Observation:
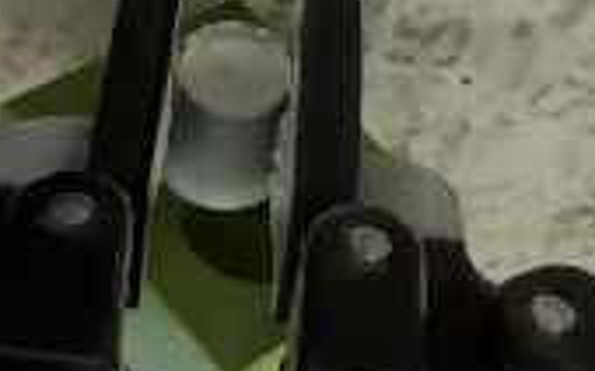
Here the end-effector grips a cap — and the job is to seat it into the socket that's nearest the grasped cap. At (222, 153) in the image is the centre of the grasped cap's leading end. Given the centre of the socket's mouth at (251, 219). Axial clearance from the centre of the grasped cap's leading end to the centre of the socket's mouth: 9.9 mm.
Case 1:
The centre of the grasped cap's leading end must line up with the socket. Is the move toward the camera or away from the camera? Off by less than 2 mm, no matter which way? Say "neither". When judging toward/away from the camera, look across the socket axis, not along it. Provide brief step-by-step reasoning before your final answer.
Leading end at (222, 153), socket at (251, 219)
Gap along the axis ≈ 9.9 mm
Pushed straight in, it lands at (205, 197)
Its miss has a component of 3.2 px away from the camera
Scale that way ≈ 5.91 px/mm
Offset = 3.2 / 5.91 = 0.5 mm
So: neither
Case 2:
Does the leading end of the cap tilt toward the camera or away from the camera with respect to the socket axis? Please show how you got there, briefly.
If it were straight, the cap would be seen about 40° from end-on
It's seen about 34° from end-on
Its tail end leans 40 - 34 = 6° toward the camera, so its leading end points away from the camera
So: Away
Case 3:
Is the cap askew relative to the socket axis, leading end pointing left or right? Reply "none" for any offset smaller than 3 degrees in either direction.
Right
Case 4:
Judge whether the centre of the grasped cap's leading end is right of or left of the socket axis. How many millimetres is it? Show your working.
Leading end at (222, 153), socket at (251, 219)
Gap along the axis ≈ 9.9 mm
Pushed straight in, it lands at (205, 197)
Its miss has a component of 50.0 px left
Scale that way ≈ 7.49 px/mm
Offset = 50.0 / 7.49 = 6.7 mm
So: 6.7 mm left
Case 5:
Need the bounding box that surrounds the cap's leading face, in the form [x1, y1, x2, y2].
[152, 96, 292, 212]
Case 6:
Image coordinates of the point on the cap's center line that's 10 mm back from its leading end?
(228, 108)
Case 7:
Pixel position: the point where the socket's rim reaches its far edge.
(271, 165)
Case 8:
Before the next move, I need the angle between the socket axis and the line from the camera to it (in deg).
38
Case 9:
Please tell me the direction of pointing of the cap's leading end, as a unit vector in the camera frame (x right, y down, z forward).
[-0.08, 0.61, 0.79]
